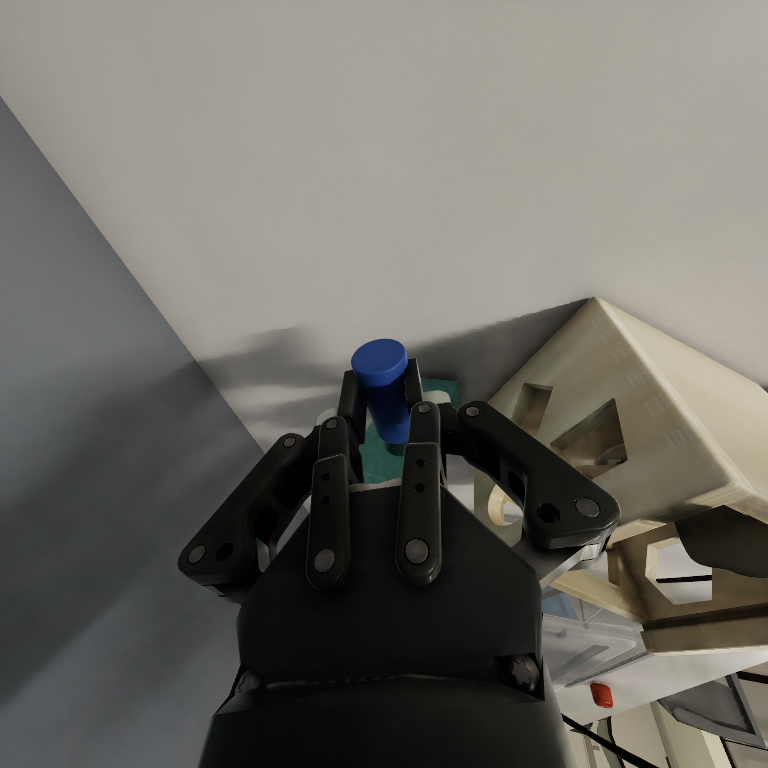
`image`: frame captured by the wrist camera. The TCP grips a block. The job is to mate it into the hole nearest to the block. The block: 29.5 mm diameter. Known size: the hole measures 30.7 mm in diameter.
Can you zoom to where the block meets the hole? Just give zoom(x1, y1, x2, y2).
zoom(300, 310, 490, 500)
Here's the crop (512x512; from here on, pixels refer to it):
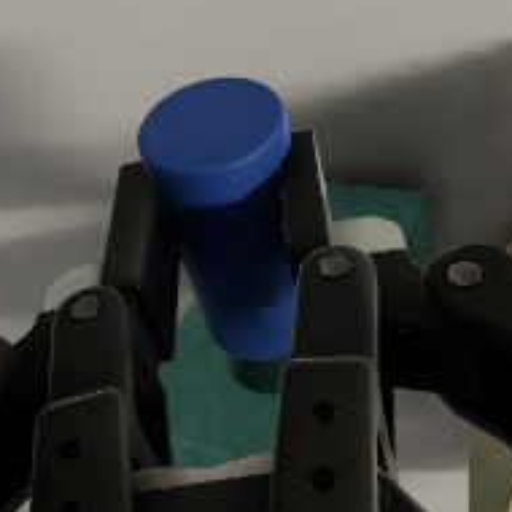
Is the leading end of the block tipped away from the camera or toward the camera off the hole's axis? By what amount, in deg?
away, 4.9°
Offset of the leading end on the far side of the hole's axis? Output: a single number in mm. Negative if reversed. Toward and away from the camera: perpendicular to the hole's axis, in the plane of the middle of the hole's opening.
-6.9
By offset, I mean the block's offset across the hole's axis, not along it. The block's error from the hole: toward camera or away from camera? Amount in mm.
Toward camera, 6.9 mm.
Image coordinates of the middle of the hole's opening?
(281, 347)
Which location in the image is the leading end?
(265, 311)
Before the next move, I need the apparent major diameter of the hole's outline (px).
115 px
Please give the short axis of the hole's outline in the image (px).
87 px
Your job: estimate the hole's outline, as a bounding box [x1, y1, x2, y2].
[225, 304, 338, 394]
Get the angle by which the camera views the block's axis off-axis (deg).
39.3°
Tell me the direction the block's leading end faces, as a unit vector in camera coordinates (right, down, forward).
[0.21, 0.71, 0.67]
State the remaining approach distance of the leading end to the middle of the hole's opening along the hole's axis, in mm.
21.8 mm
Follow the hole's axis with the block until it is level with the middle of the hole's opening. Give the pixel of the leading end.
(282, 367)
